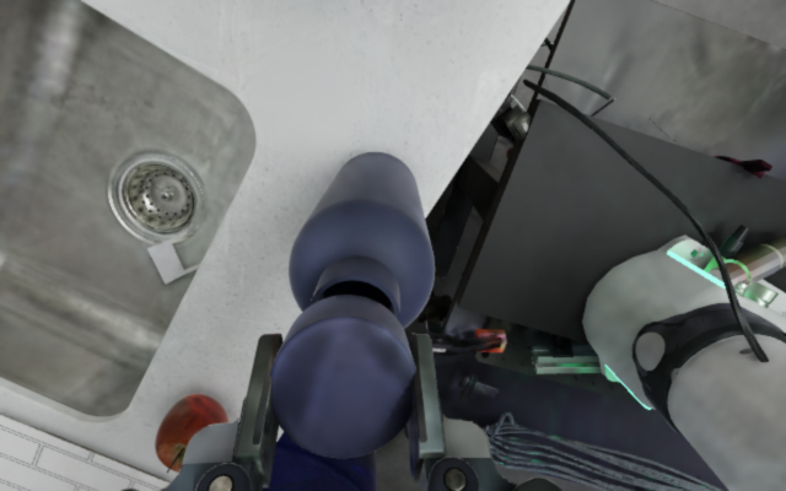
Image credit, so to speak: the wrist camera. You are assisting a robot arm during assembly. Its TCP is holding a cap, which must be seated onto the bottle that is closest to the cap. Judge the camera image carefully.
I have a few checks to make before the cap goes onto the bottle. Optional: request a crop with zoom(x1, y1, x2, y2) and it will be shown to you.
zoom(240, 240, 450, 450)
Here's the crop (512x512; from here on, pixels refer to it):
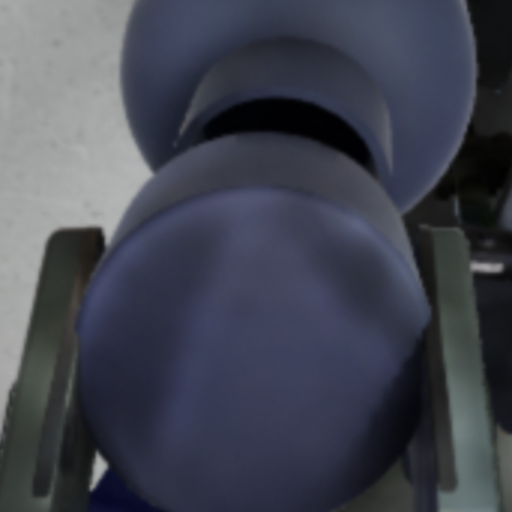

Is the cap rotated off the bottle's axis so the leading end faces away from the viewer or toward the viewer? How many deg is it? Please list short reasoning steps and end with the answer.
If it were straight, the cap would be seen about 34° from end-on
It's seen about 21° from end-on
Its back end leans 34 - 21 = 13° toward the viewer, so its leading end points away from the viewer
So: Away, 13°

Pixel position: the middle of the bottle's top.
[279, 188]

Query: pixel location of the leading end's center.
[262, 276]

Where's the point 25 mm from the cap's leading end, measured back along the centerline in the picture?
[255, 356]

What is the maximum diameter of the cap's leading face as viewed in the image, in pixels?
304 px

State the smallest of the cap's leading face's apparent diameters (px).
287 px

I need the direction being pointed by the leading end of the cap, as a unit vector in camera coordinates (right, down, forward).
[-0.07, -0.13, 0.99]

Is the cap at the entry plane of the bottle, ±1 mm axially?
No

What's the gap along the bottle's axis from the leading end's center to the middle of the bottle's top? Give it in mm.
24.9 mm

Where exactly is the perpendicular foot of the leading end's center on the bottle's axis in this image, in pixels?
[264, 275]

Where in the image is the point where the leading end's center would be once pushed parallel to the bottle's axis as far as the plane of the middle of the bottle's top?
[277, 189]

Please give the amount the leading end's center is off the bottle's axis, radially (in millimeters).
0.4 mm
